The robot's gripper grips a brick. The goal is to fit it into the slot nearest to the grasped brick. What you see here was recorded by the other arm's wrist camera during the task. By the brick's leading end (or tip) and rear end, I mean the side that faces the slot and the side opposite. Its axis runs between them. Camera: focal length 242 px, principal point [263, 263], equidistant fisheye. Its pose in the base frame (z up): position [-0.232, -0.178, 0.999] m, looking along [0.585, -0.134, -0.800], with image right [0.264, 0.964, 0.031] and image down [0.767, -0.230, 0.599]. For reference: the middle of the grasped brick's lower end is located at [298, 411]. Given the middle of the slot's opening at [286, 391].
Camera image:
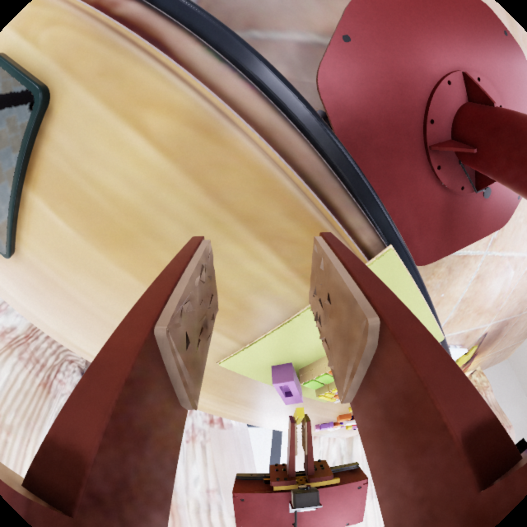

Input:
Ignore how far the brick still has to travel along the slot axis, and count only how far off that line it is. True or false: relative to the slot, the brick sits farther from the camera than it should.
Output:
True
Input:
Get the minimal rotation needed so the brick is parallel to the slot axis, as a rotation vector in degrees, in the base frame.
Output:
[0, -1, 0]
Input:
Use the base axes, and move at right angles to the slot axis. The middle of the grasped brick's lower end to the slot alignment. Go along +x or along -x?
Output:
-x
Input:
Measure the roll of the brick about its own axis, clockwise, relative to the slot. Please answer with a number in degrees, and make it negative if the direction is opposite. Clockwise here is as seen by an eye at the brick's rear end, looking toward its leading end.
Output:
+15
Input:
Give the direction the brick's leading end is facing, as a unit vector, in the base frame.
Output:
[-0.02, 0.01, -1.00]
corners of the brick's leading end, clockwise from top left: [296, 407], [303, 407], [299, 415], [293, 416]
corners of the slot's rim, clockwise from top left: [278, 386], [287, 385], [293, 396], [285, 397]
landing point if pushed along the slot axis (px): [296, 396]
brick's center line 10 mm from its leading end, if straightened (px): [299, 420]
